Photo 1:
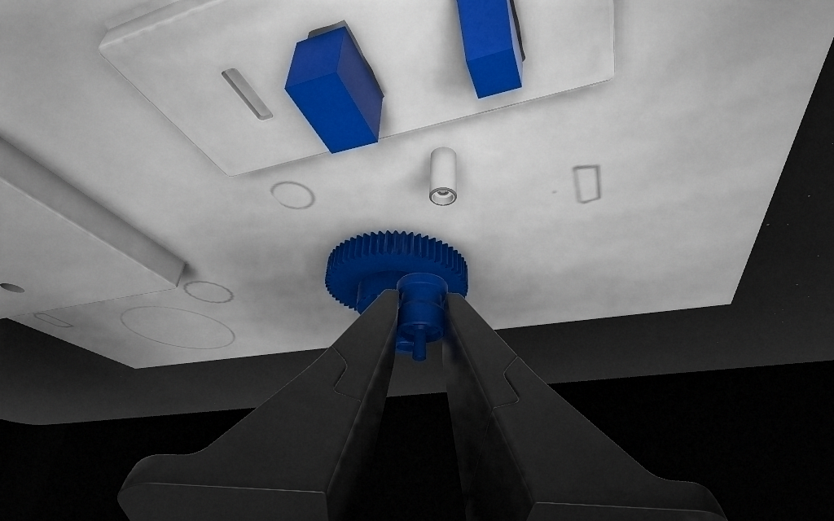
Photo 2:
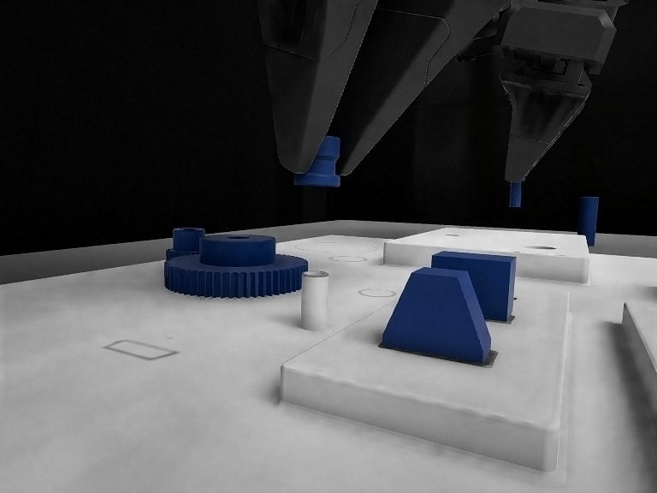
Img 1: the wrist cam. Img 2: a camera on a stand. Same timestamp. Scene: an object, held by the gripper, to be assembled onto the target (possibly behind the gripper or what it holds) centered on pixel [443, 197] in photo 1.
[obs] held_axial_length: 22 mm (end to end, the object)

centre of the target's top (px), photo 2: (315, 273)
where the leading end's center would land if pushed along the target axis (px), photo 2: (315, 268)
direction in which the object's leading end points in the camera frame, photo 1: [0.04, -0.84, 0.54]
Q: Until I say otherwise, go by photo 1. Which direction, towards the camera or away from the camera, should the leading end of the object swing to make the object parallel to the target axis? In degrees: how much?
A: 1.4° towards
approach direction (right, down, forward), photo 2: [-0.02, 0.99, 0.12]
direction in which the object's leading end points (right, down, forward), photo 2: [-0.05, 0.99, 0.13]
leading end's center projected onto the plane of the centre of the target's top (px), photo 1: (424, 210)
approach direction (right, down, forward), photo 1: [0.04, -0.85, 0.52]
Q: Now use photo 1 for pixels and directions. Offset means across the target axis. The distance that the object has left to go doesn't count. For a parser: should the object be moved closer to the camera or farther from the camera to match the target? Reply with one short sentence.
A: It should be moved closer to the camera.
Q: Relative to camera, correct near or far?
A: Near
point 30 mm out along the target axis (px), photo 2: (317, 174)
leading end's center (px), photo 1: (422, 284)
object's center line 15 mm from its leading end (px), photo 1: (420, 333)
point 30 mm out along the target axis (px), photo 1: (442, 285)
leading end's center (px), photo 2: (316, 185)
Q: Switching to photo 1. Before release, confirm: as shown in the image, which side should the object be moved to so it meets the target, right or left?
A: Right
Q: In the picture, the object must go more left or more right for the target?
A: More right
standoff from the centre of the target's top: 26.6 mm
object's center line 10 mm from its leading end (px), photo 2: (318, 153)
